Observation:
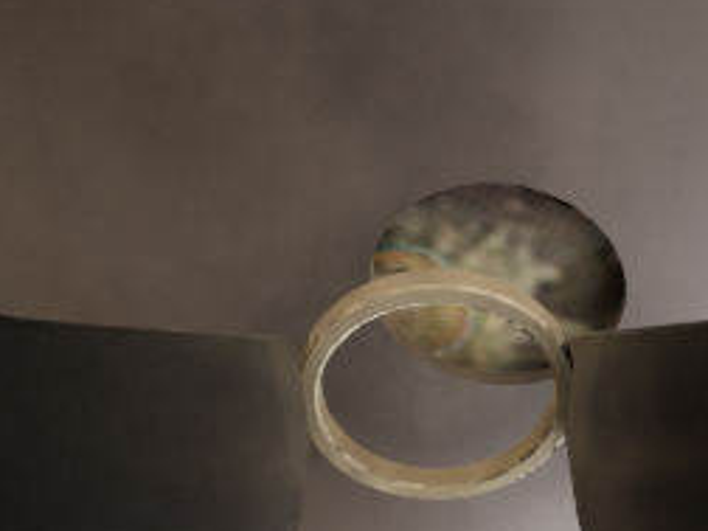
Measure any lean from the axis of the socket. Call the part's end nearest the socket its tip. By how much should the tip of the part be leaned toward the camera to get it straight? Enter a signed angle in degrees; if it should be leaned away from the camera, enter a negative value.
7°
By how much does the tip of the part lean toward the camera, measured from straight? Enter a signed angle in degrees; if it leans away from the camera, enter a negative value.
-7°
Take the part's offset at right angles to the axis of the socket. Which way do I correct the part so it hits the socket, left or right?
right
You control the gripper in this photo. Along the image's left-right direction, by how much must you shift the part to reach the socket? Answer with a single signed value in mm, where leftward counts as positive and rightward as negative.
-5.0 mm
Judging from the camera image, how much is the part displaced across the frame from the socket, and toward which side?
5.0 mm toward the left
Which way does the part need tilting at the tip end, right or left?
Right
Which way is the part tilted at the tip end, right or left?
Left
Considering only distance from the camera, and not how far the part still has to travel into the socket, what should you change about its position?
Move it closer to the camera
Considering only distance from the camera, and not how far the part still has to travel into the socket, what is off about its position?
It is too far from the camera
